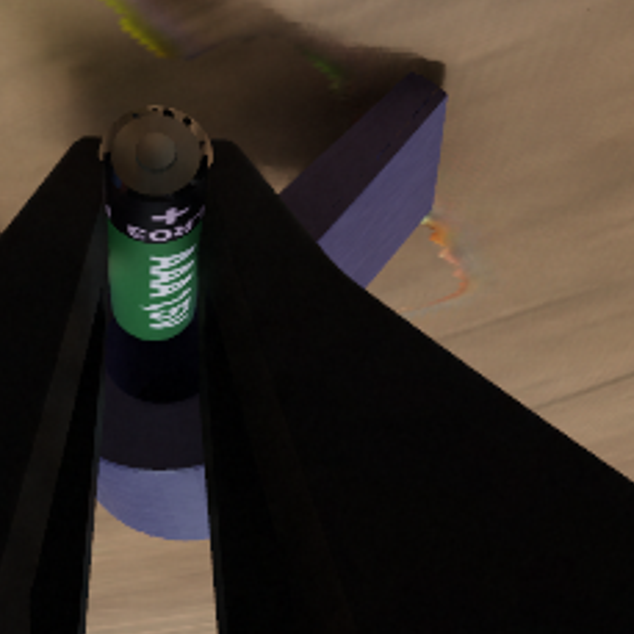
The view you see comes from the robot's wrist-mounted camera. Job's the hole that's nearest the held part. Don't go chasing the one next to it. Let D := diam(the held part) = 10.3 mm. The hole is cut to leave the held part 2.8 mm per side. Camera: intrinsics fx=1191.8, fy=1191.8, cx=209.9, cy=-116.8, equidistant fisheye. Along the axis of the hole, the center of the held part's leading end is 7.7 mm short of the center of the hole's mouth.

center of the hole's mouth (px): (164, 346)
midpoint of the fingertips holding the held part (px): (154, 186)
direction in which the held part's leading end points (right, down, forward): [-0.05, 0.62, 0.79]
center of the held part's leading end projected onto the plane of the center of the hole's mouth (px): (160, 328)
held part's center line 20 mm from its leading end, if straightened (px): (132, 221)
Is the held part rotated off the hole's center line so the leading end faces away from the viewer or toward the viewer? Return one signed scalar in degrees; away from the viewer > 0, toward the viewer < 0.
10
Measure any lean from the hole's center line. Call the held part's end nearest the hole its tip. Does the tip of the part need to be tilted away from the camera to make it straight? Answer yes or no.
no
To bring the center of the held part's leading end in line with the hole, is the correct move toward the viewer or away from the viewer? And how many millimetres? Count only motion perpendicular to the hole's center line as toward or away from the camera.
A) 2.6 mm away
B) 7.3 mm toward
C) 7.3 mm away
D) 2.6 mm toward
D
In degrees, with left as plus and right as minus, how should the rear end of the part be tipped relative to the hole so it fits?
+5°
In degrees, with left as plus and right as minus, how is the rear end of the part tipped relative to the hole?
-5°
